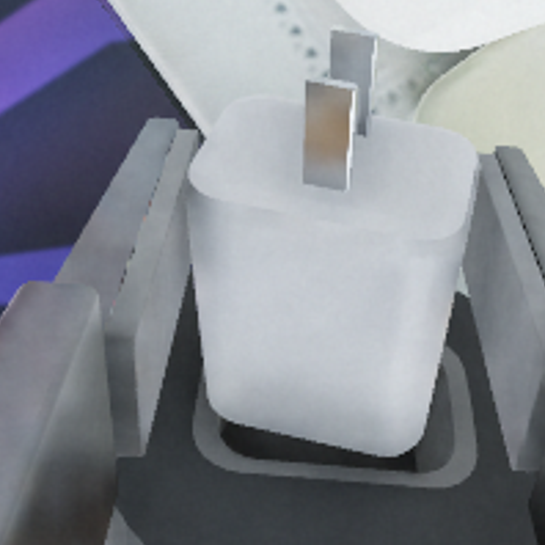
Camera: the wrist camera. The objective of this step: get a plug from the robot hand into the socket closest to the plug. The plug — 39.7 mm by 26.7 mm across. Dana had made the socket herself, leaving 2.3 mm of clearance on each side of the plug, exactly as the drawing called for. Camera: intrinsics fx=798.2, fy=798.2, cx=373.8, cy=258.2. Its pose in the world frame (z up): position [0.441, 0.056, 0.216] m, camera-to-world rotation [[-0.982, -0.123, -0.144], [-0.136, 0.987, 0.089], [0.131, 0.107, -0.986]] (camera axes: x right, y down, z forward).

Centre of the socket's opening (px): [339, 396]
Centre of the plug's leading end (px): [324, 386]
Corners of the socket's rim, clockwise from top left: [230, 324], [443, 347], [460, 476], [211, 455]
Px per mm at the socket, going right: 5.2
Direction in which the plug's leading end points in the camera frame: [-0.08, 0.70, 0.71]
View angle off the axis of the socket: 40°
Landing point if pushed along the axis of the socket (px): [321, 396]
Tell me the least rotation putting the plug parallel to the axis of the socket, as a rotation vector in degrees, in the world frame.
[5, -4, -5]
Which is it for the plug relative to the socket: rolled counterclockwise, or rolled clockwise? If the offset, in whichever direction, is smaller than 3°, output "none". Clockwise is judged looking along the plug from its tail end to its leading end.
Clockwise
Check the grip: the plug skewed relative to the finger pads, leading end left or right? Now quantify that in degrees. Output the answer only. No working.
2° right
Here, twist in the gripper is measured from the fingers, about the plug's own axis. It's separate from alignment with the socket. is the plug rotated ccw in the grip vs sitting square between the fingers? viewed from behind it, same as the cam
no
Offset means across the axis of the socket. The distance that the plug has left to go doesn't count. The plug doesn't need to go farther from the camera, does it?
Yes, it does.
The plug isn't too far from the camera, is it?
No, it isn't.
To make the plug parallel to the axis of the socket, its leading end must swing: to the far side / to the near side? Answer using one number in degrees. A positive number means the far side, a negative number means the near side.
-6
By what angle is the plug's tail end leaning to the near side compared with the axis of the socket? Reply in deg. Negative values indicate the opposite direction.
6
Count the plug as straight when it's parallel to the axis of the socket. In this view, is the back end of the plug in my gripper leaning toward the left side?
Yes
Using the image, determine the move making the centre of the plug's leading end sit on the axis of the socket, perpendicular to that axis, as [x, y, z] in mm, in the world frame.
[-3.3, -0.3, -0.4]
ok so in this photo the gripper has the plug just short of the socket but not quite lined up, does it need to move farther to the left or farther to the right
farther to the right
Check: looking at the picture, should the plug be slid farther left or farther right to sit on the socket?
Farther right
